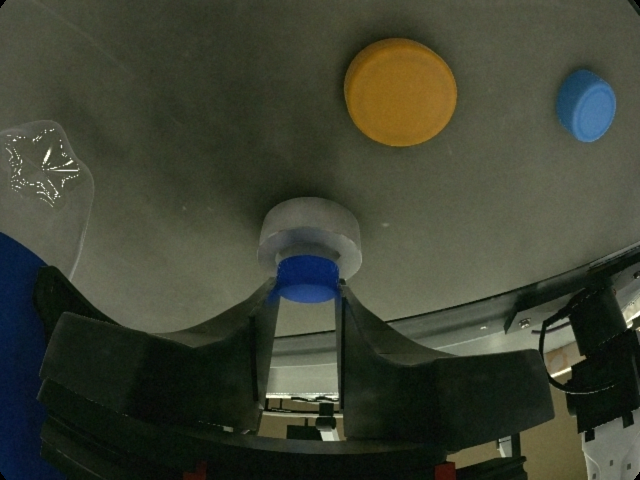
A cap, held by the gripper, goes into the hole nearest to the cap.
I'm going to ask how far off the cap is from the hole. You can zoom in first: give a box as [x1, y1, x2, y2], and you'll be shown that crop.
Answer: [250, 220, 370, 340]
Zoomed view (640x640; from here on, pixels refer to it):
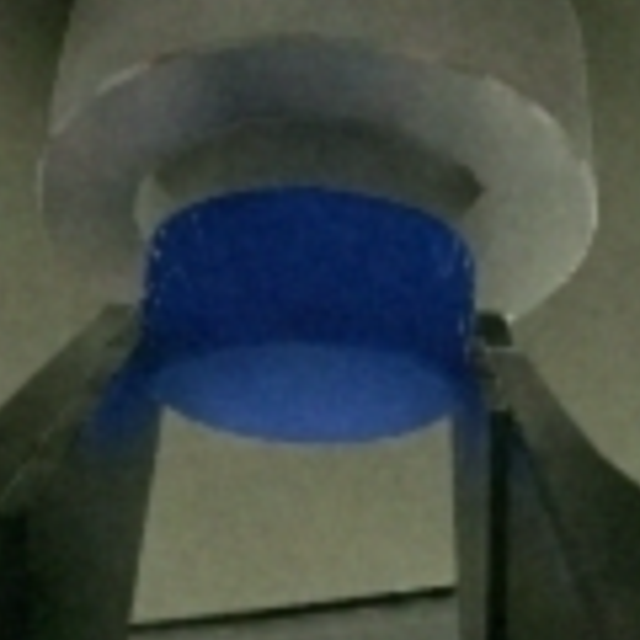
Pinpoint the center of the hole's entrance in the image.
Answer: x=314, y=227
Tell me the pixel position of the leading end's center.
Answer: x=310, y=264
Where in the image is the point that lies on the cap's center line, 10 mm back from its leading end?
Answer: x=305, y=363
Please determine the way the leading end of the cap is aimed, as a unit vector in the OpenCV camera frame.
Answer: [0.03, -0.86, 0.52]
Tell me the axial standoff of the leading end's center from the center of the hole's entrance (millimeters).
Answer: 4.6 mm
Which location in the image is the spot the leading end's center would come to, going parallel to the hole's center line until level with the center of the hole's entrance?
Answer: x=313, y=224
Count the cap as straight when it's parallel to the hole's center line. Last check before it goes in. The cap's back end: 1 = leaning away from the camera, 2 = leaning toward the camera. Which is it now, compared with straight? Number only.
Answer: 1
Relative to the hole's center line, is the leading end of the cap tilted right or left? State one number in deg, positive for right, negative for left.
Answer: 0
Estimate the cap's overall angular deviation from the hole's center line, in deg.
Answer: 8°
